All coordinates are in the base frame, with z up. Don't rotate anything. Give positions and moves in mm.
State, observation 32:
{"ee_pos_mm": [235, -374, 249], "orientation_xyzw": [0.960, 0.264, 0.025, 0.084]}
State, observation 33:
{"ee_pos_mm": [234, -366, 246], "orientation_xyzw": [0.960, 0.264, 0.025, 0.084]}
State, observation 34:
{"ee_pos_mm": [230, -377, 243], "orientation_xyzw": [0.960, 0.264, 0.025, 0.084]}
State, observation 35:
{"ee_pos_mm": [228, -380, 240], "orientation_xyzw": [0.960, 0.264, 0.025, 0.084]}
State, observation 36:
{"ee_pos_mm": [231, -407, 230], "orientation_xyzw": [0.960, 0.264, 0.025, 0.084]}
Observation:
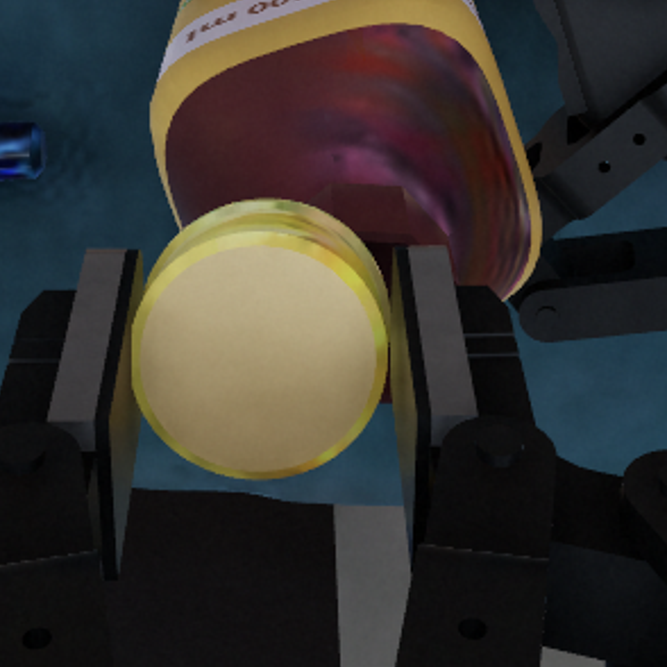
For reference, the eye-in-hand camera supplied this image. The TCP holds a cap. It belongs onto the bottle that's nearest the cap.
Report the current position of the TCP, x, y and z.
[231, -407, 230]
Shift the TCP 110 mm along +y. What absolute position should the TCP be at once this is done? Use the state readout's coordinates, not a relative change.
[231, -297, 230]
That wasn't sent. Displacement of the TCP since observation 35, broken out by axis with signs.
[3, -27, -10]
